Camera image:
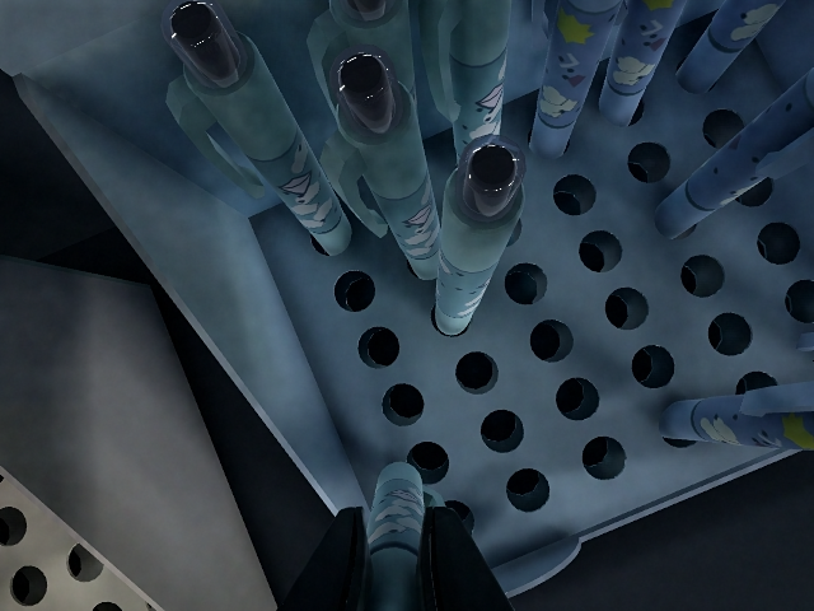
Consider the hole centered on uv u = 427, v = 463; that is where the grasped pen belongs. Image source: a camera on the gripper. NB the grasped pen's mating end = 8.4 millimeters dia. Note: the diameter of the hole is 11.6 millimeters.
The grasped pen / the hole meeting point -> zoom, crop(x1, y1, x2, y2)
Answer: crop(300, 430, 460, 590)
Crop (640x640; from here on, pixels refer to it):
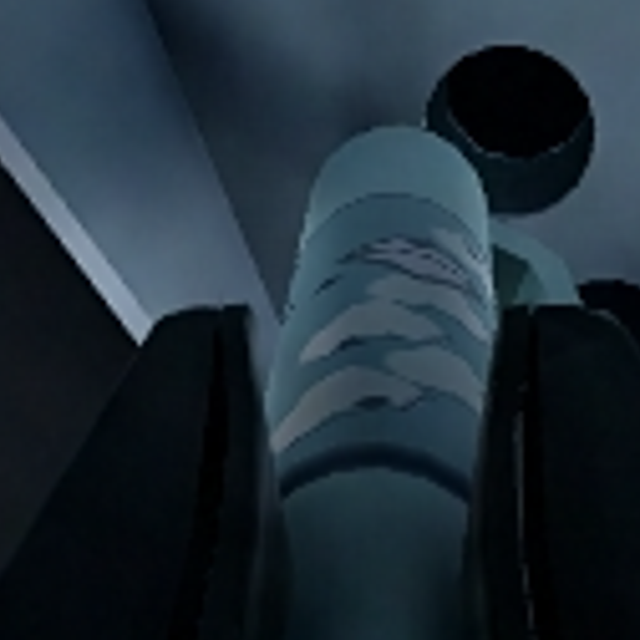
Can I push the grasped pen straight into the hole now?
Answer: No. Swing the grasped pen's back end 4 degrees to the left, pivoting on its leading end. Move the grasped pen 7.3 mm to the right and 3.3 mm toward the top of the picture. Then guide it straight in.
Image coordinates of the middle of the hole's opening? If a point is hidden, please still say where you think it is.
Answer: [508, 131]
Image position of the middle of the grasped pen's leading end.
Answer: [399, 181]
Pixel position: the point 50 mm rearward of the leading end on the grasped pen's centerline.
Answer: [387, 352]
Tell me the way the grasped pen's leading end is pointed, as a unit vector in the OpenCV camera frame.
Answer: [0.00, 0.07, 1.00]
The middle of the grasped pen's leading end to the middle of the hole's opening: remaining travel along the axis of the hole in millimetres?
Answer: Can't tell exactly when looking along the axis: probably 0 to 16 mm. A look from the side would settle it.
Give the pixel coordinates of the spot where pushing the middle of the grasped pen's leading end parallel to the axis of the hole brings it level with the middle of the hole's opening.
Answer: [401, 178]
